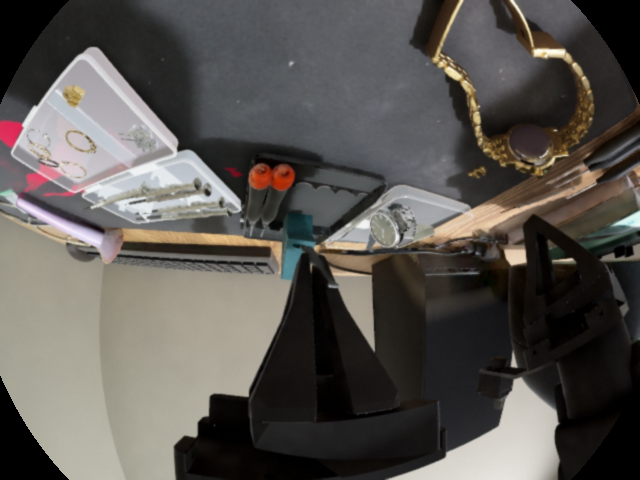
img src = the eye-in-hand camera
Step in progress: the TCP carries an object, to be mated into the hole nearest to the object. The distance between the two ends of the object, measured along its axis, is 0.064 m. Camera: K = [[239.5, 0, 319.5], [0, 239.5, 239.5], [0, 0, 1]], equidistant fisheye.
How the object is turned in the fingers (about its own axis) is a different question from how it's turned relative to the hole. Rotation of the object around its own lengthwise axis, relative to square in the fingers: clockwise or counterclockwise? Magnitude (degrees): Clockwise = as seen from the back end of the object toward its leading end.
0°

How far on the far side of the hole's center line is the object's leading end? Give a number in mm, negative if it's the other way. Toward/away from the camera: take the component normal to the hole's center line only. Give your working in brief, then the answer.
Leading end at (305,246), hole at (298,246)
Gap along the axis ≈ 14.9 mm
Pushed straight in, it lands at (303,239)
Its miss has a component of 5.1 px toward the camera
Scale that way ≈ 1.43 px/mm
Offset = 5.1 / 1.43 = 3.6 mm
Answer: -3.6

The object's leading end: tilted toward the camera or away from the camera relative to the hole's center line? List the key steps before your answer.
Leading end at (305,246)
50 mm back along its center line: (324,273)
If it were straight, that would be at (320,285)
The difference has a component of 9.7 px toward the camera
At about 2.15 px/mm, that's 9.7 / 2.15 = 4.5 mm
Its back end leans asin(4.5 / 50) = 5° that way, so its leading end points away from the camera
Answer: Away

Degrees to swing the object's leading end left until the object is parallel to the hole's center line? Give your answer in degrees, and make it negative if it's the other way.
-4
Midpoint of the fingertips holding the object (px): (310,258)
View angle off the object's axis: 15°
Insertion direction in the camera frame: [-0.18, -0.29, 0.94]
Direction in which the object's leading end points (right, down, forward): [-0.21, -0.19, 0.96]
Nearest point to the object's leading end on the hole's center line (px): (300,254)
